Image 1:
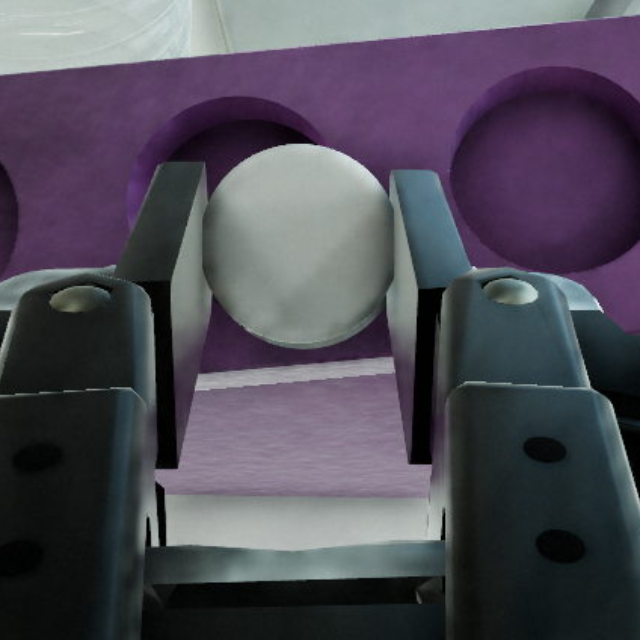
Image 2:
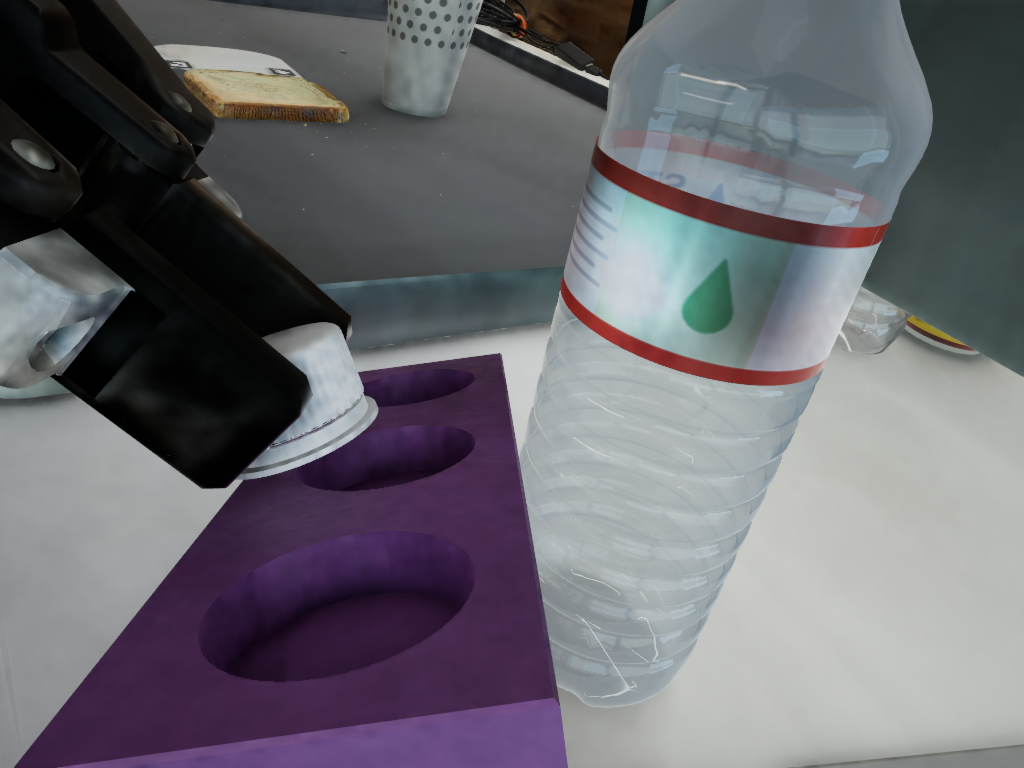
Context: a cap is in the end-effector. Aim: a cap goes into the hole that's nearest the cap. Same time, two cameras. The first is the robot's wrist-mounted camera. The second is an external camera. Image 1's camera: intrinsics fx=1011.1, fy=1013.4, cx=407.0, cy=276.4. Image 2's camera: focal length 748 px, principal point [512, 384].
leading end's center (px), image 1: [304, 252]
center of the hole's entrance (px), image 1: [233, 197]
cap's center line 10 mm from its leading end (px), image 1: [301, 246]
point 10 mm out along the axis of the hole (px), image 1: [219, 177]
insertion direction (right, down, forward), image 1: [0.03, 0.21, 0.98]
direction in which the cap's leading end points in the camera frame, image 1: [-0.06, 0.05, 1.00]
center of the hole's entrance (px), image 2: [387, 454]
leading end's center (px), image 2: [301, 439]
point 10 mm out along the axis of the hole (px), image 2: [378, 403]
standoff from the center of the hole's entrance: 0.008 m
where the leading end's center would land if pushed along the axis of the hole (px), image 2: [311, 486]
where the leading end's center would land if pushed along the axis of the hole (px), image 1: [312, 265]
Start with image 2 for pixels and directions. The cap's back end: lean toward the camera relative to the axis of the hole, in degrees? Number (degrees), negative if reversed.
2
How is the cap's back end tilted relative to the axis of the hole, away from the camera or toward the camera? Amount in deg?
2 deg toward
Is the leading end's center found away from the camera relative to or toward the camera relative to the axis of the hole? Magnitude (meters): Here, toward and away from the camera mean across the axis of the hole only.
0.008 m toward
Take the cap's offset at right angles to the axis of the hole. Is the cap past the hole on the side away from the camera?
No
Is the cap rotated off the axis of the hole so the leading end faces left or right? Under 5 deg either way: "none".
right
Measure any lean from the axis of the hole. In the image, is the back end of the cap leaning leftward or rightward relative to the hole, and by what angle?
Leftward, 11°
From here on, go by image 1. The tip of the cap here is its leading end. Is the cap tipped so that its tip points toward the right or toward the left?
Its tip points toward the left.
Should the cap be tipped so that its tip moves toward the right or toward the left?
Its tip should move toward the right.
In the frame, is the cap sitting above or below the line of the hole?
Below
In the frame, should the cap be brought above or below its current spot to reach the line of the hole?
Above
